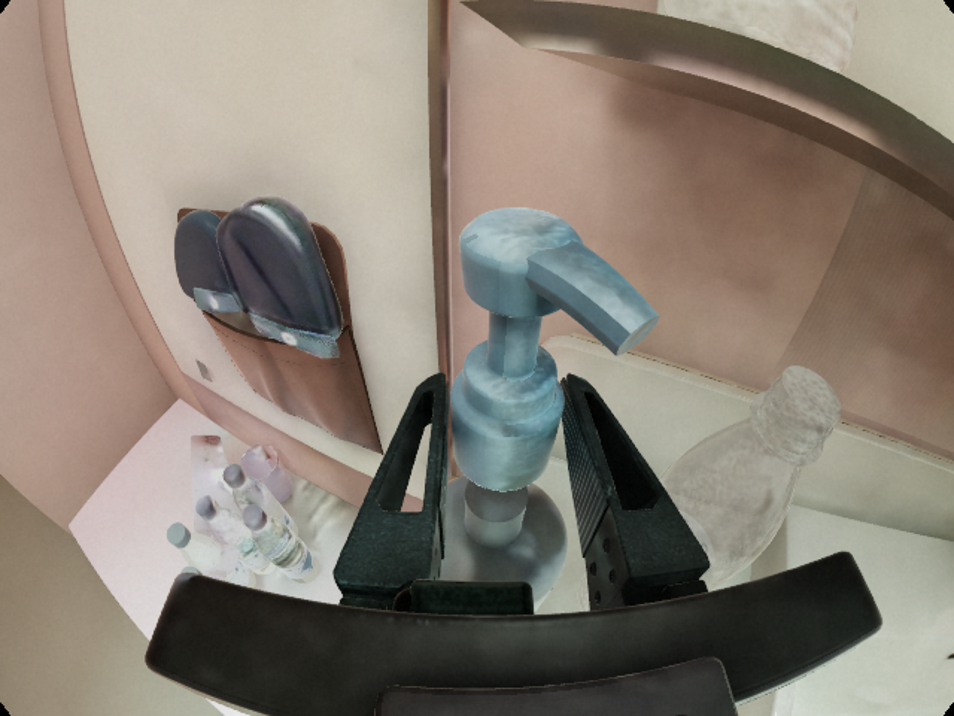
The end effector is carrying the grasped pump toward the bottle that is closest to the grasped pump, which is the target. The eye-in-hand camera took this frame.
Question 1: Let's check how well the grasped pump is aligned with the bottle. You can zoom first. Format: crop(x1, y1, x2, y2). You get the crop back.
crop(260, 190, 670, 600)
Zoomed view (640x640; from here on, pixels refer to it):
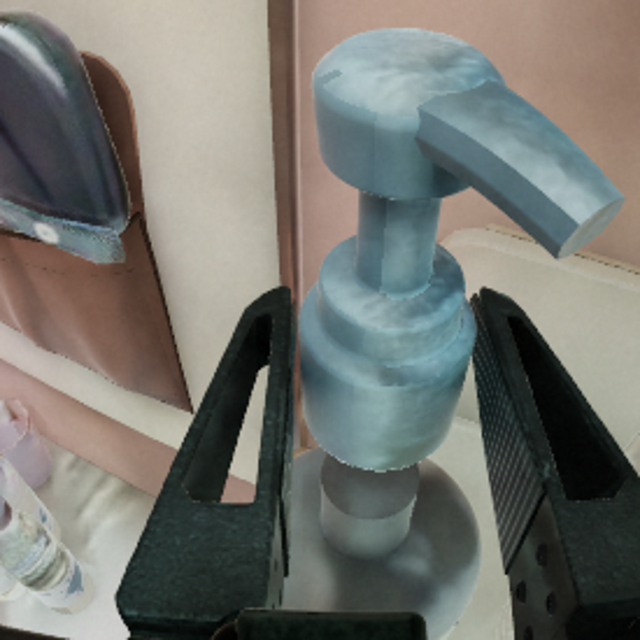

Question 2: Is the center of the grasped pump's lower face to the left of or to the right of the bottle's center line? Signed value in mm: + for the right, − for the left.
0.0

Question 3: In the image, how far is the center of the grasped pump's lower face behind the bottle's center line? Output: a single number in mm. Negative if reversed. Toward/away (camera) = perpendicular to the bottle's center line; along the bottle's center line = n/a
-1.8

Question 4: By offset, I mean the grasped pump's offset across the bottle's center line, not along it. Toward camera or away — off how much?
1.8 mm toward the camera.
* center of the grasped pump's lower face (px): (378, 406)
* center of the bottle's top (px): (370, 475)
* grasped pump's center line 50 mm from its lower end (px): (400, 198)
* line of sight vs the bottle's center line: 28.1 degrees
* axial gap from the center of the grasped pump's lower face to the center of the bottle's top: 32.2 mm
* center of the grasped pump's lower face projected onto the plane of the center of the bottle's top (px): (369, 481)
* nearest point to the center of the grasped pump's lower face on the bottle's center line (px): (379, 398)
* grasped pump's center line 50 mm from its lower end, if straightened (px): (401, 199)
